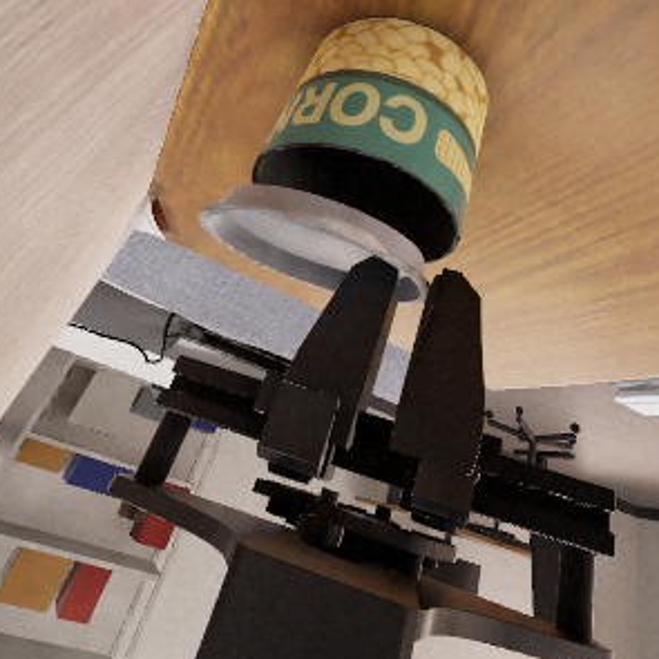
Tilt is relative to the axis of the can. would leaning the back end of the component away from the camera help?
no
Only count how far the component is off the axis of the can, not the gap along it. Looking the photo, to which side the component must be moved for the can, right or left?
Right
